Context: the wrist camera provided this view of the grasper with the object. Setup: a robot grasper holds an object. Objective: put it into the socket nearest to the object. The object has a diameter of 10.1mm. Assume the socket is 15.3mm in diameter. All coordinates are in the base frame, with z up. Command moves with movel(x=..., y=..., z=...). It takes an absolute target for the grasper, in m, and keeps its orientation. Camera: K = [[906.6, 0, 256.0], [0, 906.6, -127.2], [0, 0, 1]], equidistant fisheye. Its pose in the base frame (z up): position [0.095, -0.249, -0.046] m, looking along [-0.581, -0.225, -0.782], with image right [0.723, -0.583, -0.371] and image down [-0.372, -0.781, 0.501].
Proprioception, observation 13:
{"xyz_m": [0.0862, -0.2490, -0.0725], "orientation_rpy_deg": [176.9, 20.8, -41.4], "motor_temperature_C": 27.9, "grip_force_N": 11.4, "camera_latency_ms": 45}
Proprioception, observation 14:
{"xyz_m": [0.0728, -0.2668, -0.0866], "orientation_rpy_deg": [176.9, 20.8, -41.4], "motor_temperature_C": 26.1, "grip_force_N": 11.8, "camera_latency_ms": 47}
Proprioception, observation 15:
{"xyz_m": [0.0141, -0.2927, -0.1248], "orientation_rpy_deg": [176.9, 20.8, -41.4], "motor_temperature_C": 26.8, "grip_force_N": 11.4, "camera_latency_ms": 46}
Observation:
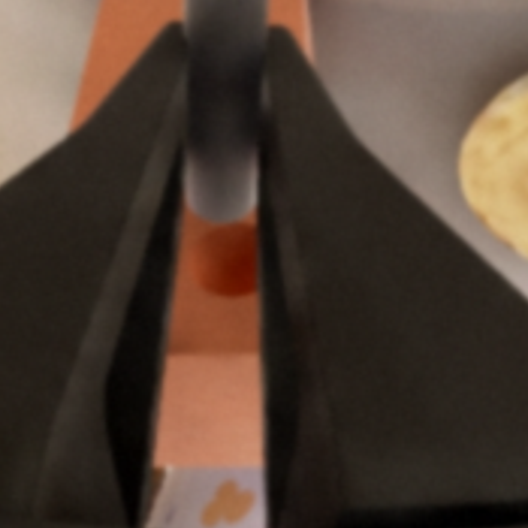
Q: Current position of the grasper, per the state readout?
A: [0.0141, -0.2927, -0.1248]
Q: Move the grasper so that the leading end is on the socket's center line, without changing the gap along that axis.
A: movel(x=0.0122, y=-0.2915, z=-0.1283)
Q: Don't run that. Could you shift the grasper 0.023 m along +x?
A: movel(x=0.0371, y=-0.2927, z=-0.1248)
